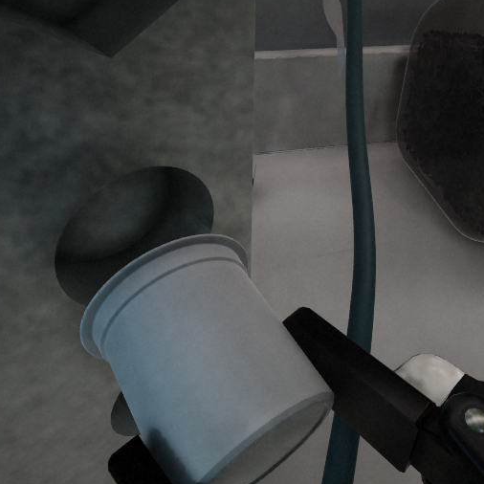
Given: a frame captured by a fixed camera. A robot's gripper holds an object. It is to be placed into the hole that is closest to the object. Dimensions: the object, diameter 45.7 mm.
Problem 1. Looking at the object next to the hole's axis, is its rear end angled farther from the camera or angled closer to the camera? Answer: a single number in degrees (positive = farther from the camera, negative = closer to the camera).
+5.0

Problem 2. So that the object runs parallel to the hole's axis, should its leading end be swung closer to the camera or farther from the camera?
Farther

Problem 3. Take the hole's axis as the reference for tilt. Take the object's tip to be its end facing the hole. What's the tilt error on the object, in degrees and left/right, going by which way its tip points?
8.3° right

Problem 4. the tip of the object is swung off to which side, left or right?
right

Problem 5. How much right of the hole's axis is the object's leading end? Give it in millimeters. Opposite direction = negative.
-4.3

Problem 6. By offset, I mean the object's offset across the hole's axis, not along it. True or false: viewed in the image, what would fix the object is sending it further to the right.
True

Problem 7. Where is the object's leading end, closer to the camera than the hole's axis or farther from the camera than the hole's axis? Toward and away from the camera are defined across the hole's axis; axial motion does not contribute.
Farther

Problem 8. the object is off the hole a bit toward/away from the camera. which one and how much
away, 5.0 mm

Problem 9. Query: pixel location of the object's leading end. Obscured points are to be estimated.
[170, 296]

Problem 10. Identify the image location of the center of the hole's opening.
[144, 241]

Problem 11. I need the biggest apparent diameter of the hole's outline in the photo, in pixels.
176

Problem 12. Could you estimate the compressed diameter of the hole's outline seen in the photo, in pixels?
121

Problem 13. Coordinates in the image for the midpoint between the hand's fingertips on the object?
[218, 388]

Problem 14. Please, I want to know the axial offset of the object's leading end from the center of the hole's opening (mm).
17.2

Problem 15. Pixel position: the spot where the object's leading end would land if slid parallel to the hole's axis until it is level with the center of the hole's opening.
[139, 260]

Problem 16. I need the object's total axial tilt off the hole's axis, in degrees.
9.7
